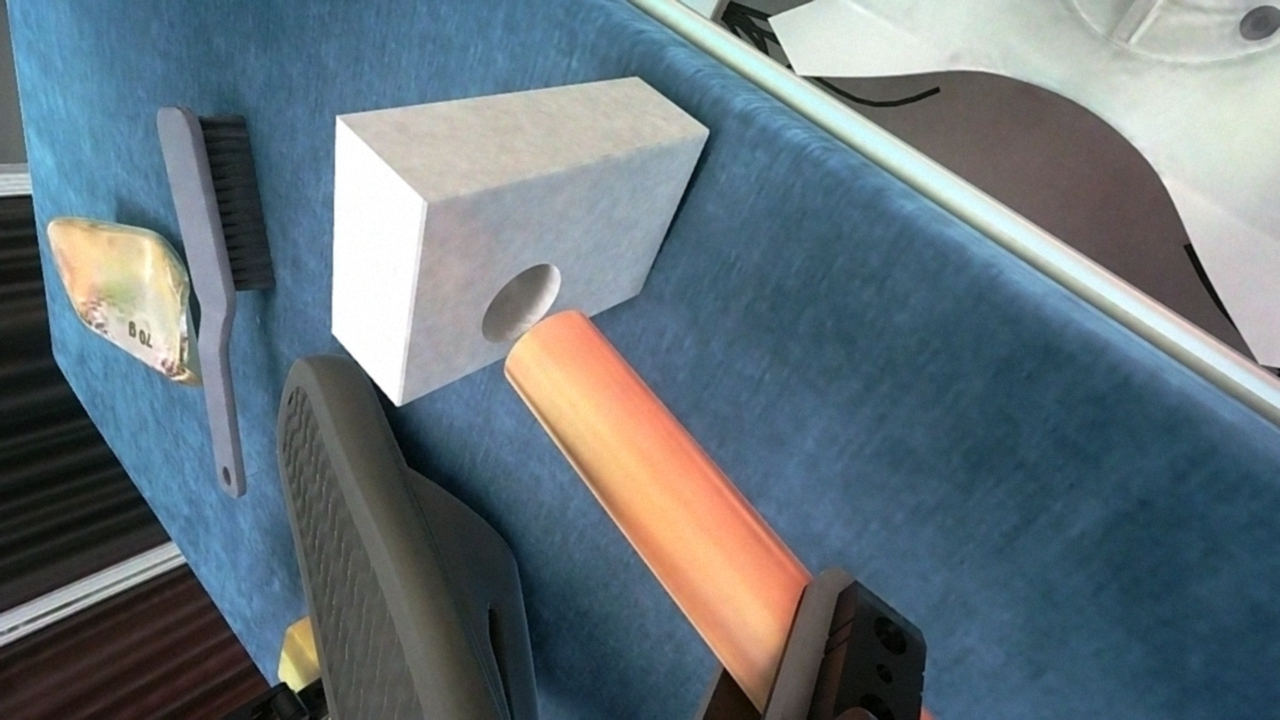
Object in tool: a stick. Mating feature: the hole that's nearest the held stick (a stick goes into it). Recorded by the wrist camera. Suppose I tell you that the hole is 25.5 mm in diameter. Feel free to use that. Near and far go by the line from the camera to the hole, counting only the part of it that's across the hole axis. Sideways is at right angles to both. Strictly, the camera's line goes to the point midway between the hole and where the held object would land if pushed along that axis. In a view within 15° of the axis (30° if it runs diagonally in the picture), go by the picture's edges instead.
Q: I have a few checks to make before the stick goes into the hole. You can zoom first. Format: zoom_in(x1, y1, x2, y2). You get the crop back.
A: zoom_in(400, 160, 880, 640)
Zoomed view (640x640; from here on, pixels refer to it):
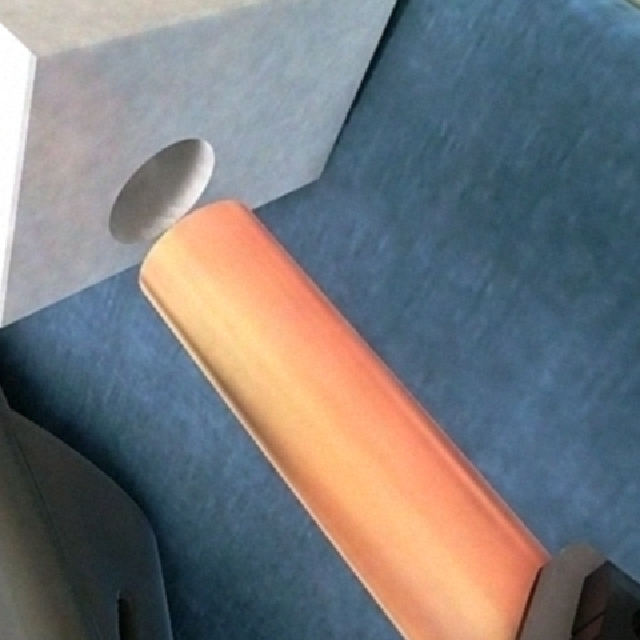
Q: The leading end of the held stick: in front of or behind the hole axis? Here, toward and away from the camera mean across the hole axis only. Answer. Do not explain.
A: in front
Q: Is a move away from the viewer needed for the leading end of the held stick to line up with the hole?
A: yes
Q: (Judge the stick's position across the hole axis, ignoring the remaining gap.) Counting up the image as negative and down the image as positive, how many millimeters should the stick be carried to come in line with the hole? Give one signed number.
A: -3.3 mm
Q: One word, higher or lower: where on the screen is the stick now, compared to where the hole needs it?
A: lower
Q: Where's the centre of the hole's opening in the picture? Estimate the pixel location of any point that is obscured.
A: [163, 192]
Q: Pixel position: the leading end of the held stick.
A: [194, 247]
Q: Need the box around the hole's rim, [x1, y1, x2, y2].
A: [109, 138, 214, 244]
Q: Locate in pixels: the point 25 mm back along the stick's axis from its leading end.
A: [276, 348]
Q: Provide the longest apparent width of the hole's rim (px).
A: 134
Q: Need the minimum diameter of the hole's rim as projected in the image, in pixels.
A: 65
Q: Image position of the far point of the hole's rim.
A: [184, 214]
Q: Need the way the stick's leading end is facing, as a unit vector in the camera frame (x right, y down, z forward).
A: [-0.61, -0.70, 0.36]
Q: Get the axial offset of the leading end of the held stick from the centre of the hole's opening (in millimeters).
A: 14.1
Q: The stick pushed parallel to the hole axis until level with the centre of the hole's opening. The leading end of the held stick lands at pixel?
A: [145, 199]
